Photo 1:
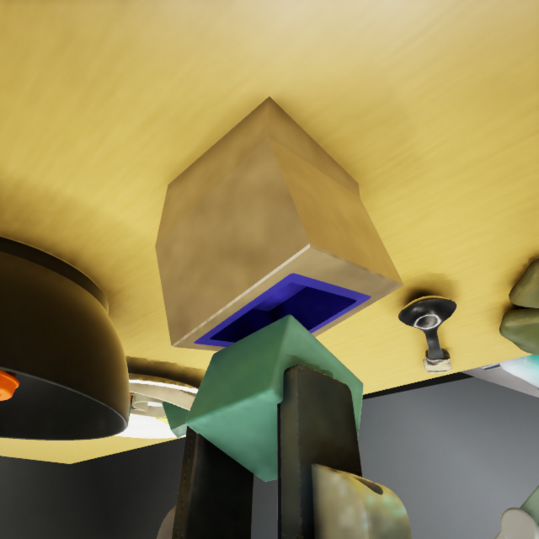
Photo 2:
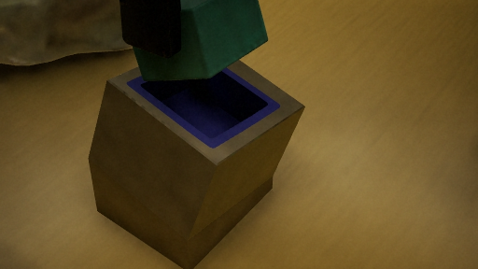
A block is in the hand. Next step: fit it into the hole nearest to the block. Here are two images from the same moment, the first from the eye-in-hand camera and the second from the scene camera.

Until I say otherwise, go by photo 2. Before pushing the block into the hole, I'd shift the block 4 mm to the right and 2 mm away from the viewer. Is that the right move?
Not yet. Swing the block's tail end 34° to the right and 12° toward the viewer, pivoting on its leading end. Then make that move, and push it straight in.
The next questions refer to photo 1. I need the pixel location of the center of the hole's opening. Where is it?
[285, 319]
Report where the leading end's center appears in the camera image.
[285, 365]
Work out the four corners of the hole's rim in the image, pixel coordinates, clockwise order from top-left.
[208, 339], [292, 280], [358, 300], [279, 348]
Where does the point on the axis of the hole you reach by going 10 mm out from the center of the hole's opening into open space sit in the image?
[294, 347]
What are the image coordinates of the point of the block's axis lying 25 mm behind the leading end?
[266, 438]
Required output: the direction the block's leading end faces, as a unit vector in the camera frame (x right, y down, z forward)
[0.24, -0.60, 0.76]
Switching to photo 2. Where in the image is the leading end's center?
[206, 63]
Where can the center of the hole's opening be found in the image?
[206, 95]
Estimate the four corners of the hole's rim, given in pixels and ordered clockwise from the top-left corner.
[139, 85], [201, 55], [269, 104], [211, 140]
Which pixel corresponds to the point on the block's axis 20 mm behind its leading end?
[191, 10]
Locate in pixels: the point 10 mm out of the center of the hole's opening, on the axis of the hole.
[213, 74]
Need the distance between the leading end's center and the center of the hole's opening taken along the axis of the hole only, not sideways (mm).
15 mm
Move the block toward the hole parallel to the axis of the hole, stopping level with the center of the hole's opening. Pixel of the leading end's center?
[195, 94]
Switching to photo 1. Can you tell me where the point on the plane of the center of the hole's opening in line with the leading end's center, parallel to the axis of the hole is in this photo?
[273, 323]
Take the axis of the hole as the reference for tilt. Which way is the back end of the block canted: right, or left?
It's canted left.
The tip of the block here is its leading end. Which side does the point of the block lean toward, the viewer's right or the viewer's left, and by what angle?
The viewer's right, 25°
